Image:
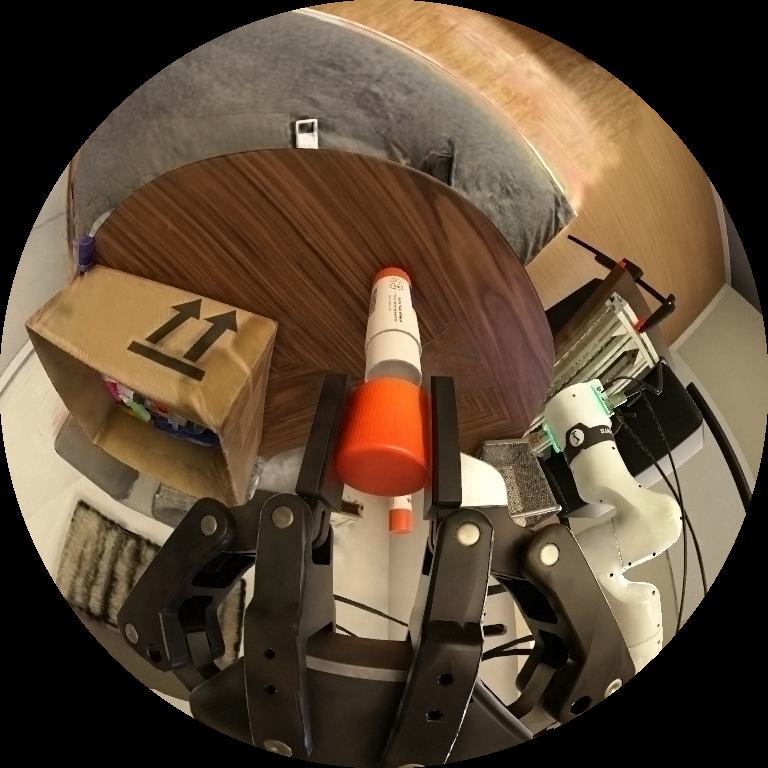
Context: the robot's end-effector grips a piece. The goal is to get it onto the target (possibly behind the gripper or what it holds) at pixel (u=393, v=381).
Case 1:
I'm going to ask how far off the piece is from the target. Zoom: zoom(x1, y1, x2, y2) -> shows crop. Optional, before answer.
zoom(260, 290, 510, 540)
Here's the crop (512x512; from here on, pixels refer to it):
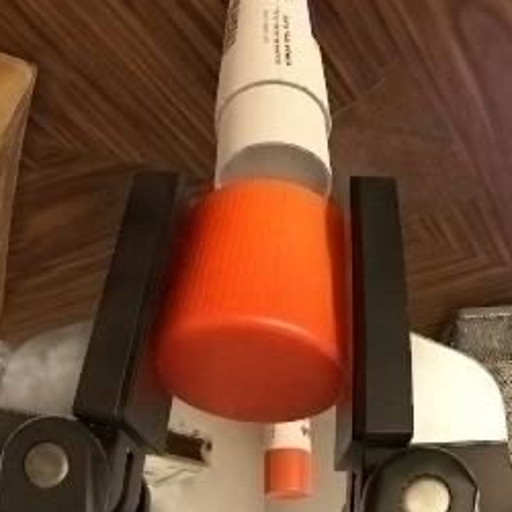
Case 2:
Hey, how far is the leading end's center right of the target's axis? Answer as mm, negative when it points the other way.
-1.0
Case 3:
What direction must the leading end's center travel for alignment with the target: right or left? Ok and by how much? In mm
Right, 1.0 mm
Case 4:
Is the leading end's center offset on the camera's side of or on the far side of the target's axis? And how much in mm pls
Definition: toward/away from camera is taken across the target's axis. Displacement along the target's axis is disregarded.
Camera's side, 9.5 mm
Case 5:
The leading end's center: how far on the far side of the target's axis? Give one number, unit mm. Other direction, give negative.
-9.5
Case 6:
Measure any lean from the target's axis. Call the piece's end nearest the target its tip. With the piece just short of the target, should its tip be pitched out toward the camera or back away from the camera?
Out toward the camera
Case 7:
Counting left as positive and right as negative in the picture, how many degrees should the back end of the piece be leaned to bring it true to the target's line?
-5°
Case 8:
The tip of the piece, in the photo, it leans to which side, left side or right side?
right
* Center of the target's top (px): (273, 186)
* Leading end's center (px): (267, 244)
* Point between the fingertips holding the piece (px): (266, 213)
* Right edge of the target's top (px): (332, 186)
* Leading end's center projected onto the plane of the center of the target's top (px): (267, 151)
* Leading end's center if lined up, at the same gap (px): (273, 278)
